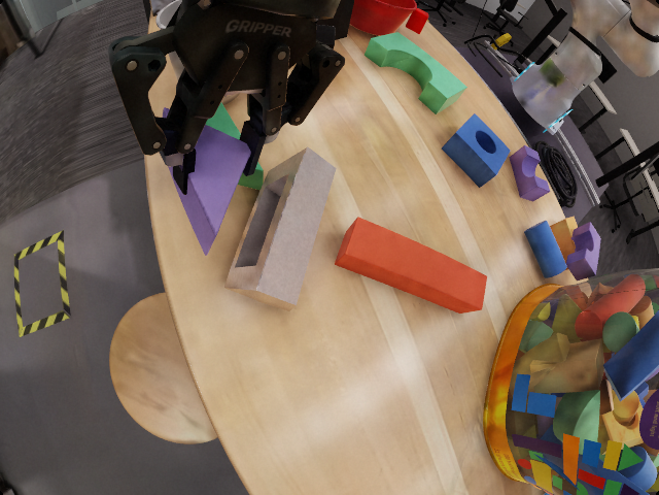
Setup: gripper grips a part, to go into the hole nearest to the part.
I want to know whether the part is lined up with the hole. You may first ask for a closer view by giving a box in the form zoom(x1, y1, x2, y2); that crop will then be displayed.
zoom(100, 90, 380, 370)
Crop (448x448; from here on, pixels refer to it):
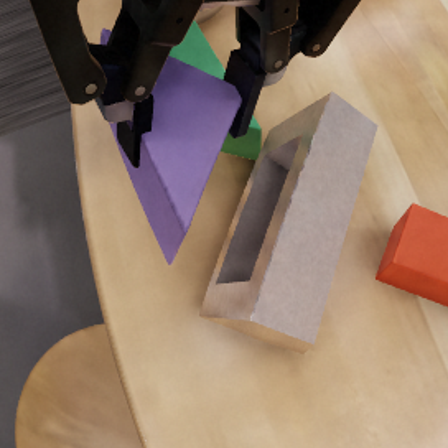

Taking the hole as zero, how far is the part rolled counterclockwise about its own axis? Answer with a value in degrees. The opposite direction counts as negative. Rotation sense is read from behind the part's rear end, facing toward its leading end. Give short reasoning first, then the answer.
Across its leading end, its midline runs from [178, 250] to [234, 115]
Matched to the hole, that would run from [175, 255] to [238, 107]
So it's rolled about 11° counterclockwise
Answer: 11

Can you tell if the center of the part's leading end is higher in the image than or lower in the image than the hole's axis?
higher

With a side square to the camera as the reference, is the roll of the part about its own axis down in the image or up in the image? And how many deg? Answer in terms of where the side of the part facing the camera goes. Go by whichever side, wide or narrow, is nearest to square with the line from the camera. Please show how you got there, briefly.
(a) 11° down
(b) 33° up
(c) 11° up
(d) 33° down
Across its leading end, its midline runs from [178, 250] to [234, 115]
Square to the camera, that would run from [174, 255] to [244, 98]
So it's rolled about 33° up in the image
Answer: b

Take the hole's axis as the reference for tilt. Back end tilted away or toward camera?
away

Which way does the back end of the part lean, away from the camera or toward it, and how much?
Away from the camera, 11 degrees.

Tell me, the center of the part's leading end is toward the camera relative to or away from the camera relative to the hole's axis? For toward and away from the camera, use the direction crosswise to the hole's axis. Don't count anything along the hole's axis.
toward

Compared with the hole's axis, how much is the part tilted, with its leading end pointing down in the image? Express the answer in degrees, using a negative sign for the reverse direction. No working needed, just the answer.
-5

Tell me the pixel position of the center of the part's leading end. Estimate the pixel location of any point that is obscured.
[207, 175]

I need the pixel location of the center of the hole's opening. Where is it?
[257, 209]

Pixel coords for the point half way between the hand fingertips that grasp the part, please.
[182, 140]

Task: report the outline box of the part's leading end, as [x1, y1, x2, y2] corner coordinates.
[170, 91, 247, 266]

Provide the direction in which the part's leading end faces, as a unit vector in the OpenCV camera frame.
[0.83, 0.37, 0.41]

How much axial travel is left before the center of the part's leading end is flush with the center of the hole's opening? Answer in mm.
32.3 mm

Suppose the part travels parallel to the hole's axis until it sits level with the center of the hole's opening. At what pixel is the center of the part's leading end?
[267, 208]
